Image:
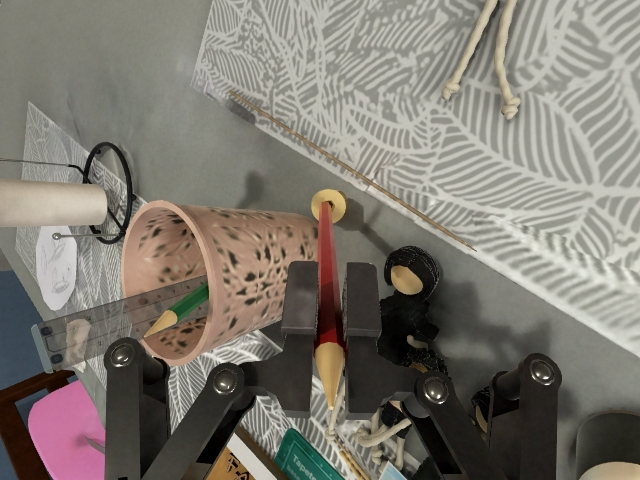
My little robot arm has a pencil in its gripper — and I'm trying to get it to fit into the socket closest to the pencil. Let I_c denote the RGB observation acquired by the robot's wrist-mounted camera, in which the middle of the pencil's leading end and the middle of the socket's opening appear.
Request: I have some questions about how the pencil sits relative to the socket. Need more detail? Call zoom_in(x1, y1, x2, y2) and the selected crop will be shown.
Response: zoom_in(280, 170, 380, 270)
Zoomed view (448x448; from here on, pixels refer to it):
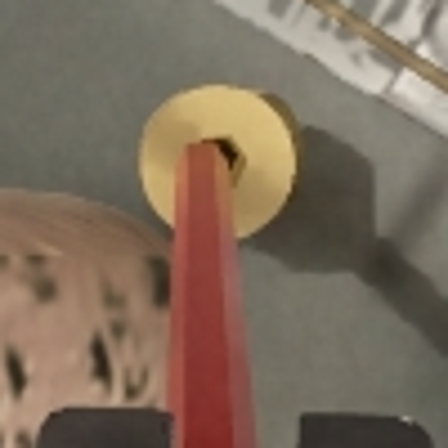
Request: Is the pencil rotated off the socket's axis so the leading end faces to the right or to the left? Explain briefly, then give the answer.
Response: Leading end at (202, 162)
50 mm back along its center line: (204, 256)
If it were straight, that would be at (221, 178)
The difference has a component of 16.2 px to the left
At about 8.89 px/mm, that's 16.2 / 8.89 = 1.8 mm
Its tail end leans asin(1.8 / 50) = 2° that way, so its leading end points to the right
=> right
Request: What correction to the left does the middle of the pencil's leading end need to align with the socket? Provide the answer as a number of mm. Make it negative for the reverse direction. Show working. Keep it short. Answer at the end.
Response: Leading end at (202, 162), socket at (217, 164)
Gap along the axis ≈ 2.7 mm
Pushed straight in, it lands at (201, 162)
Its miss has a component of 16.8 px to the left
Scale that way ≈ 6.95 px/mm
Offset = 16.8 / 6.95 = 2.4 mm
=> -2.4
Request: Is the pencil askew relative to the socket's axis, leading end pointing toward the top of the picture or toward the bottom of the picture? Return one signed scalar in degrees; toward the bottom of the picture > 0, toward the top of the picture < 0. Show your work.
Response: Leading end at (202, 162)
50 mm back along its center line: (204, 256)
If it were straight, that would be at (221, 178)
The difference has a component of 78.6 px toward the bottom of the picture
At about 8.89 px/mm, that's 78.6 / 8.89 = 8.8 mm
Its tail end leans asin(8.8 / 50) = 10° that way, so its leading end points toward the top of the picture
=> -10
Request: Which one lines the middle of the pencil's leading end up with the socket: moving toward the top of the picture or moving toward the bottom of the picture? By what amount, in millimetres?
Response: down, 0.3 mm
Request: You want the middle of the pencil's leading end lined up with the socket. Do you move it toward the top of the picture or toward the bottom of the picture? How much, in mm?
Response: down, 0.3 mm
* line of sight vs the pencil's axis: 12°
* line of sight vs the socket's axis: 4°
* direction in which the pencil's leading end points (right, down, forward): [0.01, -0.30, 0.95]
